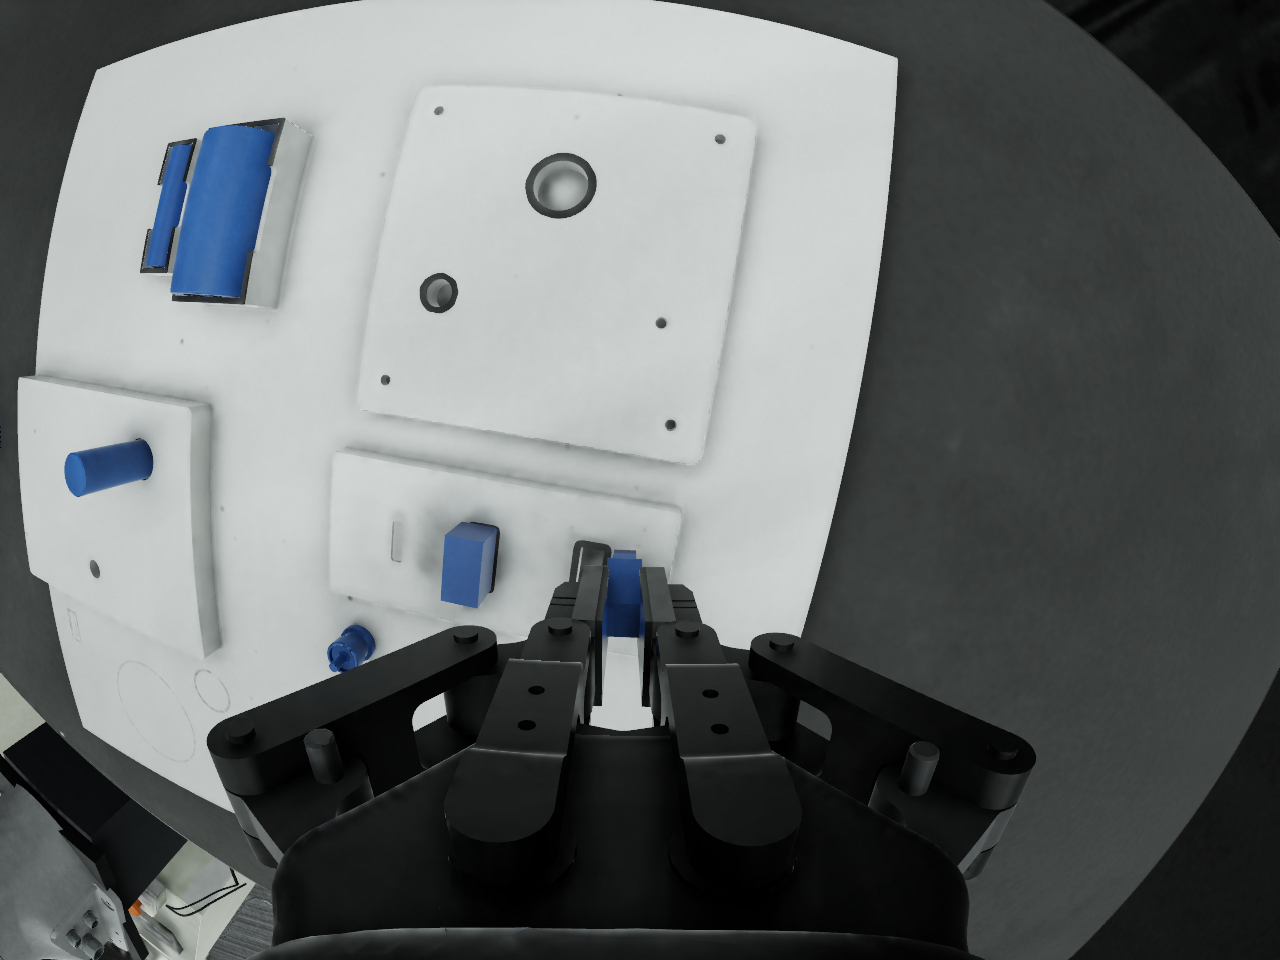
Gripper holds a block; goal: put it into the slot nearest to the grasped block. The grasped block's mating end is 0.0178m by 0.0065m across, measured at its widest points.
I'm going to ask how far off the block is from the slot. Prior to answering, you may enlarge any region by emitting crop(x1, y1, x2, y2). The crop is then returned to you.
crop(550, 480, 740, 670)
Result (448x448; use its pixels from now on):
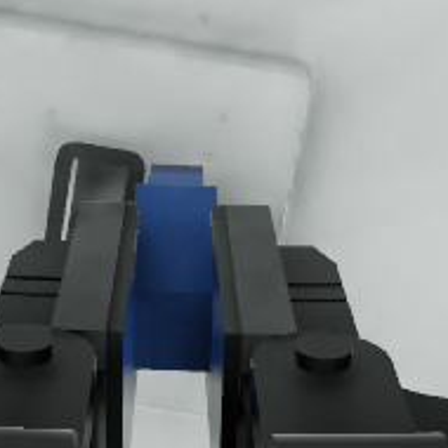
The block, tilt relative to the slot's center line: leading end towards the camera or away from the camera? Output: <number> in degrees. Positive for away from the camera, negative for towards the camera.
-4
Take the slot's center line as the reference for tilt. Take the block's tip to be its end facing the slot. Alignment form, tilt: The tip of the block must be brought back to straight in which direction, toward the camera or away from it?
The tip must be brought back 4° away from the camera.
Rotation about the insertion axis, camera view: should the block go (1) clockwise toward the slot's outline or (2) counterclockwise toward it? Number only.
1
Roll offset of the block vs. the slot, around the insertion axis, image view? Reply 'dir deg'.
ccw 7
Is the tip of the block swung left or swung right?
It's swung left.
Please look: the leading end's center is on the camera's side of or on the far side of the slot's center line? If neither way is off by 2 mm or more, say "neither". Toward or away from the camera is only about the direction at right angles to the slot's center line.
camera's side
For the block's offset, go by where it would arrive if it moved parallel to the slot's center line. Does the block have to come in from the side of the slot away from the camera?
No
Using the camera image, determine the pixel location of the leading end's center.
(174, 230)
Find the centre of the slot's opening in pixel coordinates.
(90, 230)
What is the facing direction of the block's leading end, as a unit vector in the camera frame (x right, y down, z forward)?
[-0.02, -0.26, 0.97]
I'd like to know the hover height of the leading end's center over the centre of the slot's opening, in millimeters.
9.7
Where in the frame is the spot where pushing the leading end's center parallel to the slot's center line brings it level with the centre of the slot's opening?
(176, 205)
